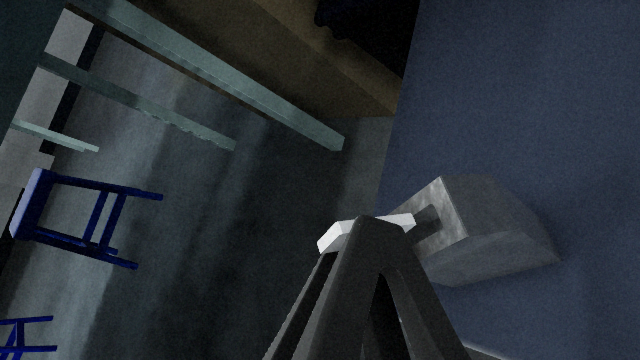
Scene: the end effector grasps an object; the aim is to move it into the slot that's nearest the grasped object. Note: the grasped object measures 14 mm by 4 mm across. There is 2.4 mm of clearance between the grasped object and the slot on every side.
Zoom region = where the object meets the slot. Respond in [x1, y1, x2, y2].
[320, 110, 510, 300]
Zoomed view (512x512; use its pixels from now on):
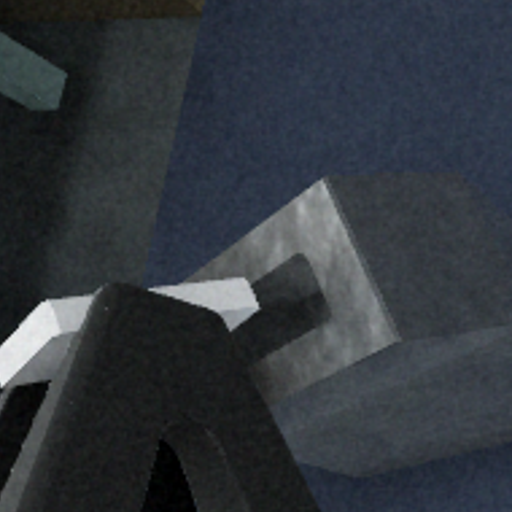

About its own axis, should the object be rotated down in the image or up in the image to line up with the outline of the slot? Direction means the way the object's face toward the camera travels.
down

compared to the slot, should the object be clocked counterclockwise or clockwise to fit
clockwise
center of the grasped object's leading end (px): (221, 317)
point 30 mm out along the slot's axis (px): (65, 339)
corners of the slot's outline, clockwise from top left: (212, 310), (303, 248), (333, 317), (235, 373)
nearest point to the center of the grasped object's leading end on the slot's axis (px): (212, 320)

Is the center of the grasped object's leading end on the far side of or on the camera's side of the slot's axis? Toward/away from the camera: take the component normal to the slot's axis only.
camera's side

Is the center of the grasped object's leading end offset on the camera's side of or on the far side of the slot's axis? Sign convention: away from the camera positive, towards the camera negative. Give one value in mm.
-2
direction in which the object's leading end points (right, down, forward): [0.87, -0.04, 0.50]
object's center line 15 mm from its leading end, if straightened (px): (118, 329)
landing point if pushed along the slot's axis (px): (278, 310)
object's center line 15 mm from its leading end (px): (119, 331)
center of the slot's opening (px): (268, 313)
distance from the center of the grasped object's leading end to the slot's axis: 2 mm
